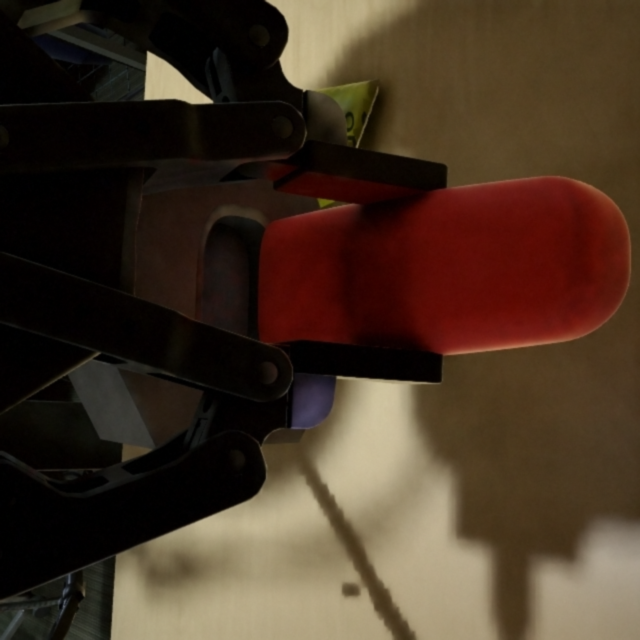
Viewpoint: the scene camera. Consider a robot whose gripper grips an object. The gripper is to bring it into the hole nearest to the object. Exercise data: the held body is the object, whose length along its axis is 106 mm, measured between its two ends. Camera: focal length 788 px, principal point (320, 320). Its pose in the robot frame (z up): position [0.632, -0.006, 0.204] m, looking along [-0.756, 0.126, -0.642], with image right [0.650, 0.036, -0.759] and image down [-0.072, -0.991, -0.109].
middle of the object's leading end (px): (284, 291)
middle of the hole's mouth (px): (239, 299)
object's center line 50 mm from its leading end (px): (407, 276)
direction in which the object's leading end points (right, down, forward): [-0.64, 0.05, 0.77]
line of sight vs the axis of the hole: 35°
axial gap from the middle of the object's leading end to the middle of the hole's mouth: 2.1 mm
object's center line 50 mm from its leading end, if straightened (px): (408, 279)
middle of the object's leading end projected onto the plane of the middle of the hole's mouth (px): (280, 292)
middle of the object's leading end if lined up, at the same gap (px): (243, 298)

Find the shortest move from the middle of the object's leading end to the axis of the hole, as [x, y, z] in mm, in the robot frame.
[-0.2, -4.0, 14.4]

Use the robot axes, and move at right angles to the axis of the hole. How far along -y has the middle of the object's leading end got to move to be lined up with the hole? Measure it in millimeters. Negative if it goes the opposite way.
4.0

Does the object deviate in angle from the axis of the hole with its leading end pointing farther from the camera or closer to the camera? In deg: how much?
farther, 1°

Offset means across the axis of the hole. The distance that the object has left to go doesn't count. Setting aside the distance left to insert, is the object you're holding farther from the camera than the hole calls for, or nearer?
Farther

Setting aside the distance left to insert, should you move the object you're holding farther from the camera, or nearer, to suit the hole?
Nearer

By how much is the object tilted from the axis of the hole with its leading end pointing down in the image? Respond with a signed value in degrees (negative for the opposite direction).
1

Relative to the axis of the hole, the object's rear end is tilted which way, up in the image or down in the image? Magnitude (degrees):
up, 1°
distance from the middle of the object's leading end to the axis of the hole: 15.0 mm
